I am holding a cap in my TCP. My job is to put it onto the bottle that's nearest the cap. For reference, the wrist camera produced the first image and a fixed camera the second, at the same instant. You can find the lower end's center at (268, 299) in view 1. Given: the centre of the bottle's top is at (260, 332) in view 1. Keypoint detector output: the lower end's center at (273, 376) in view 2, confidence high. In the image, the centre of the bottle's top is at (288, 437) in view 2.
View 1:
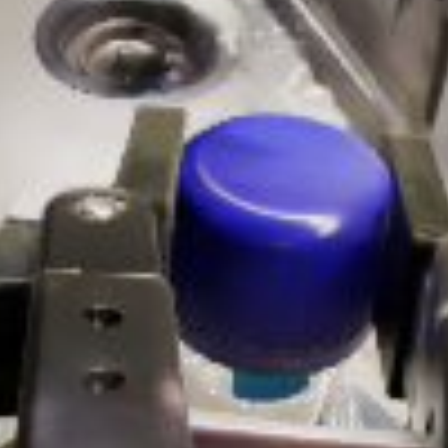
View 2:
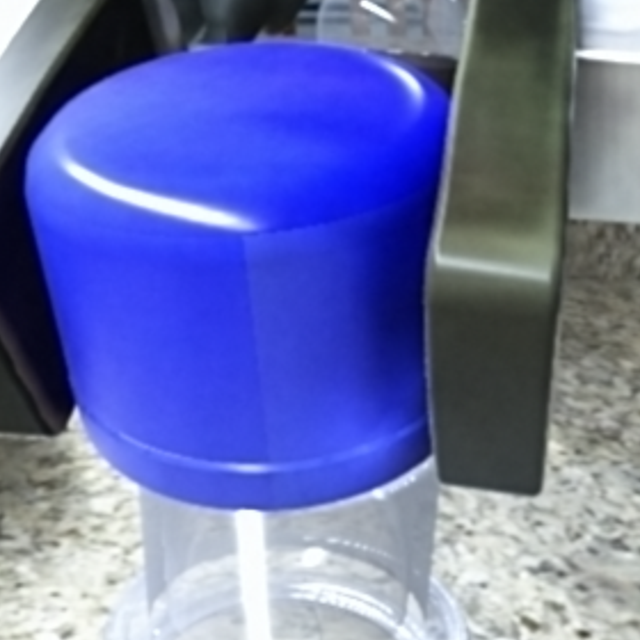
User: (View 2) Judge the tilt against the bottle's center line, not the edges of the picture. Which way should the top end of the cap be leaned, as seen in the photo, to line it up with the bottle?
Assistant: Right
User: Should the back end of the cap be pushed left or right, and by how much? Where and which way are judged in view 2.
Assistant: Right, 4°
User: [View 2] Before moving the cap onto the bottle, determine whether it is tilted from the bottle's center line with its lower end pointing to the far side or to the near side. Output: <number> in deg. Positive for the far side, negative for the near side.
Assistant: 15
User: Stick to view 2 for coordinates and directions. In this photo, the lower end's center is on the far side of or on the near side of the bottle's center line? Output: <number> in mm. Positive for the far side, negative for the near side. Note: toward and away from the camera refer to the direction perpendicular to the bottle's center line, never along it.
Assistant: -1.5
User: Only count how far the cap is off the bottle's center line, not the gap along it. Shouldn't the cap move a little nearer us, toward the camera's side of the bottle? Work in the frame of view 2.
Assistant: No
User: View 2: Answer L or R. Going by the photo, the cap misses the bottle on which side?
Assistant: L
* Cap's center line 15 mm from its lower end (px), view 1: (278, 213)
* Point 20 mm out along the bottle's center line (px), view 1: (269, 249)
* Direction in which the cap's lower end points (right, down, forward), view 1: [-0.09, 0.90, 0.43]
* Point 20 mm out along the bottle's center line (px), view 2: (288, 199)
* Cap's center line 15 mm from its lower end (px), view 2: (255, 211)
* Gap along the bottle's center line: 6.0 mm
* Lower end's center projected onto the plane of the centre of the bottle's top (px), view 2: (274, 444)
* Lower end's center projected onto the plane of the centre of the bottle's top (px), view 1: (266, 322)
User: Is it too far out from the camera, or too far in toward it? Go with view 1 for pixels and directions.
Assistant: Too far out from the camera, 1.8 mm.
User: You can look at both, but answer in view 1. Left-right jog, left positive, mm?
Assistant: 0.7 mm
